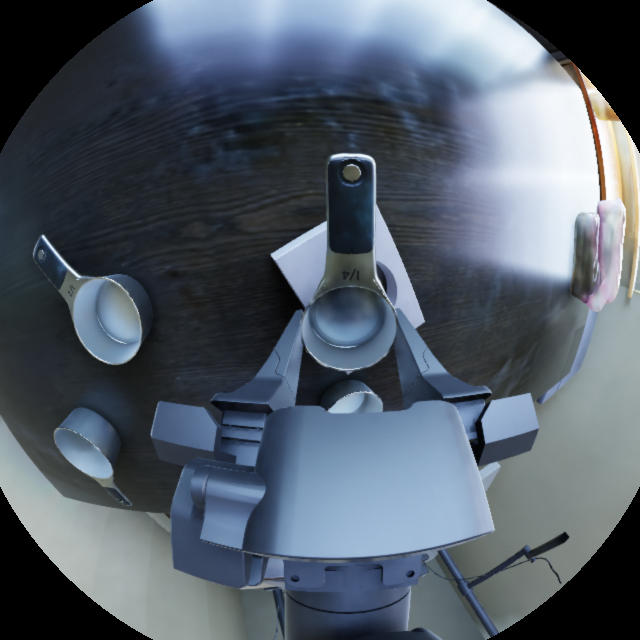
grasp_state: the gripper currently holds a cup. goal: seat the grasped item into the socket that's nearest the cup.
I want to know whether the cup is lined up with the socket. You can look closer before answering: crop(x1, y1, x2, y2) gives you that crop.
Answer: crop(240, 190, 470, 420)
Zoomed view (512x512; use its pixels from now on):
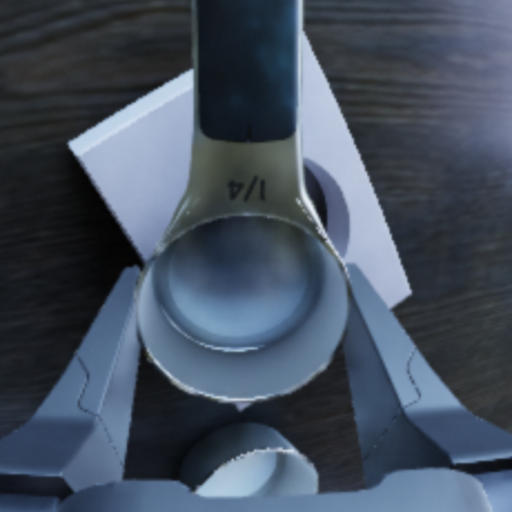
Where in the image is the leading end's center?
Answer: (238, 275)
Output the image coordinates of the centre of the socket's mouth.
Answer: (276, 238)
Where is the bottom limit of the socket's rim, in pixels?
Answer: (272, 317)
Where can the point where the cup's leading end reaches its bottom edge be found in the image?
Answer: (234, 349)
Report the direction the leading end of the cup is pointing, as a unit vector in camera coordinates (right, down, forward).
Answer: [0.04, -0.45, 0.89]
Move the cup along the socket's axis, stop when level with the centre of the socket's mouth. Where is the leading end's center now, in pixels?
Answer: (224, 262)
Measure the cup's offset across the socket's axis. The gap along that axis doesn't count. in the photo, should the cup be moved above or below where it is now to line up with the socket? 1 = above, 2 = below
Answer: 1
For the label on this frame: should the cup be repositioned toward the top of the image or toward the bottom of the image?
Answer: Top
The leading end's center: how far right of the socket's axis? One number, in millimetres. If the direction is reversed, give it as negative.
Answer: -18.6
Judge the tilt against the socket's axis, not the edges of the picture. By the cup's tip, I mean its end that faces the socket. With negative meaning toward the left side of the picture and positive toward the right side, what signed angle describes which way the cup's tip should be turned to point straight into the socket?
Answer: -16°
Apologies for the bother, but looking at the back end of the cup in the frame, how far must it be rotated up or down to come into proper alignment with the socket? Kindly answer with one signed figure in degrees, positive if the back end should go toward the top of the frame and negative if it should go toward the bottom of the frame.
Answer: +6°
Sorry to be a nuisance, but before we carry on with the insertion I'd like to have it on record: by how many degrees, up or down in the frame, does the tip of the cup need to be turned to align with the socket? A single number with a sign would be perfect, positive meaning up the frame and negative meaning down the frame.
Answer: -6°
